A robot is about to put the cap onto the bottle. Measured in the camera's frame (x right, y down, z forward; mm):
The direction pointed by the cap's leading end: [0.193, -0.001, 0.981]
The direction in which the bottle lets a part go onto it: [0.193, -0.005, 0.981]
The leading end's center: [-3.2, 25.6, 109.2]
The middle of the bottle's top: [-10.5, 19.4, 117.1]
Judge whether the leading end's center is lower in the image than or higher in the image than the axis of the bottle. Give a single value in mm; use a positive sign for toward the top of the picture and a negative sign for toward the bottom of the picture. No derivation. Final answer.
-6.2
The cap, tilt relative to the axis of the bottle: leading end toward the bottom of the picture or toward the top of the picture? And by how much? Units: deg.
0°
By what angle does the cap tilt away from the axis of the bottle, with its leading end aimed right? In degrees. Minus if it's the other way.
0
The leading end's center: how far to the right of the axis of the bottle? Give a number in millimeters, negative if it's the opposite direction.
8.7
